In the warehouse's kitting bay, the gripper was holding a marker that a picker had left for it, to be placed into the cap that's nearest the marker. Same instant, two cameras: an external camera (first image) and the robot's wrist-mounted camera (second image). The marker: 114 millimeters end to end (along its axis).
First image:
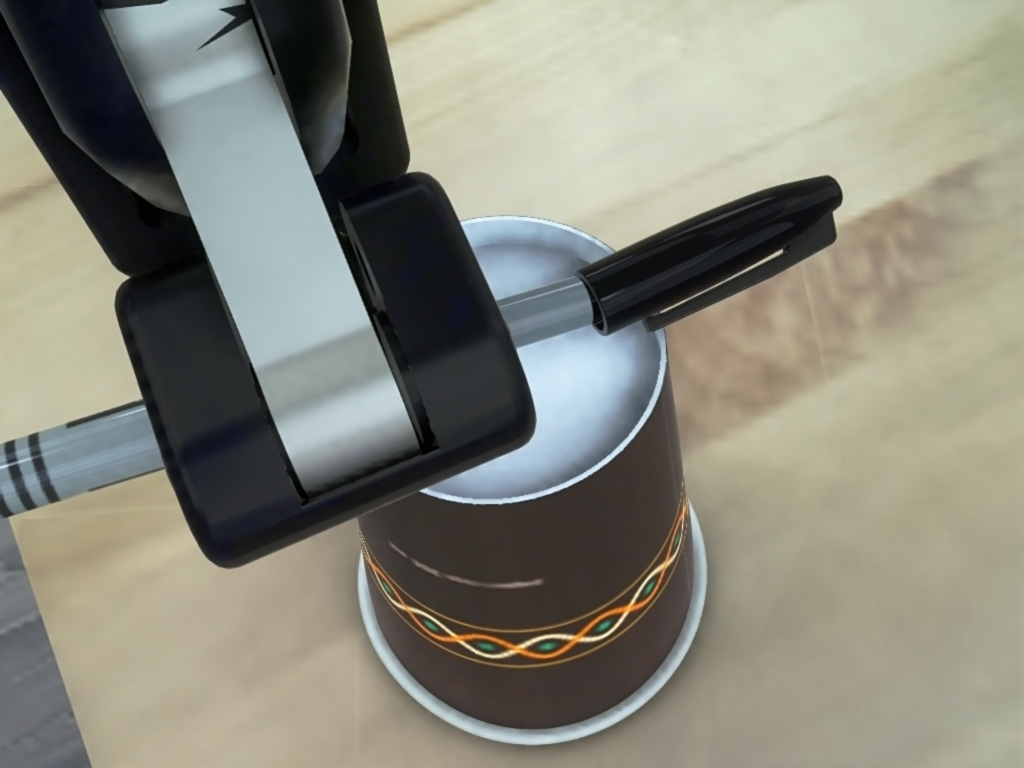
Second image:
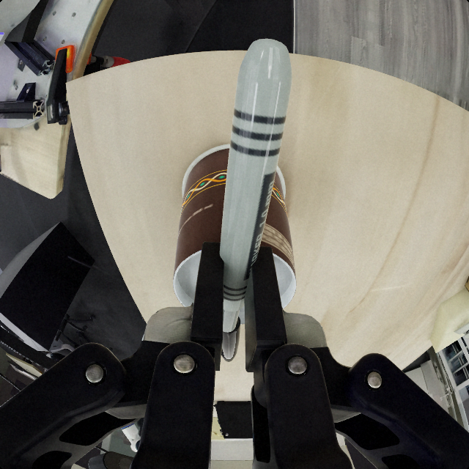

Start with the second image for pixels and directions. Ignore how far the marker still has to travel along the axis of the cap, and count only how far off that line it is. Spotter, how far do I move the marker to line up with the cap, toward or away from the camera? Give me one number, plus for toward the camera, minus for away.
-3.1 mm
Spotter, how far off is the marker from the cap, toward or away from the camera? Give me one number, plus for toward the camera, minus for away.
+3.1 mm
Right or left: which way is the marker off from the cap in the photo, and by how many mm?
Left, 0.7 mm
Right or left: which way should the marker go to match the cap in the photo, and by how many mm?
Right, 0.7 mm
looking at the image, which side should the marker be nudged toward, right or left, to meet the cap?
right
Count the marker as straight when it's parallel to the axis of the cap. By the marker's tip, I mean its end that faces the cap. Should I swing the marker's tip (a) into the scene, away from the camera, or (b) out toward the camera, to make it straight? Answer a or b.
b
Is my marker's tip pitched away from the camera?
Yes.
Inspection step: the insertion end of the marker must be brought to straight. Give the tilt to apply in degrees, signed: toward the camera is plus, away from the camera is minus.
7.4°
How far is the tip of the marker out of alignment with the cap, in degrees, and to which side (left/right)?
4.0 degrees, left
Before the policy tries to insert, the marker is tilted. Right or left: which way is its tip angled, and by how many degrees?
Left, 4.0 degrees
